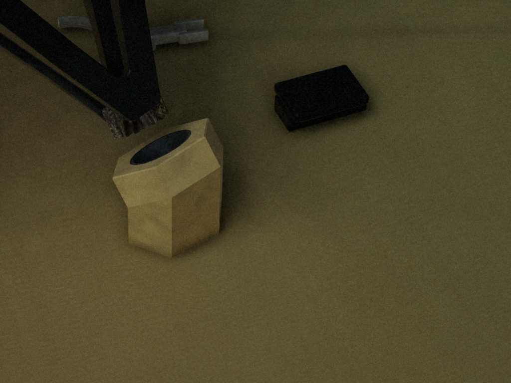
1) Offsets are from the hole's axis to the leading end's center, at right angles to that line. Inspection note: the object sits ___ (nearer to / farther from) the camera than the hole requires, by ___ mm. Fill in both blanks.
Farther from, 5.2 mm
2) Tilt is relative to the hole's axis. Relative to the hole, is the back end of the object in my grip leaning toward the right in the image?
Yes
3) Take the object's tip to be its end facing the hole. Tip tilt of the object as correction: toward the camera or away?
As correction, the tip should be tilted 4.7° away from the camera.
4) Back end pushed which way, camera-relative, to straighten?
Toward the camera.
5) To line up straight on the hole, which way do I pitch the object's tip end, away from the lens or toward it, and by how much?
Away from the lens, 4.7°
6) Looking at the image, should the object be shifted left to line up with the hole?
No
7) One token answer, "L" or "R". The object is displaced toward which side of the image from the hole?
L
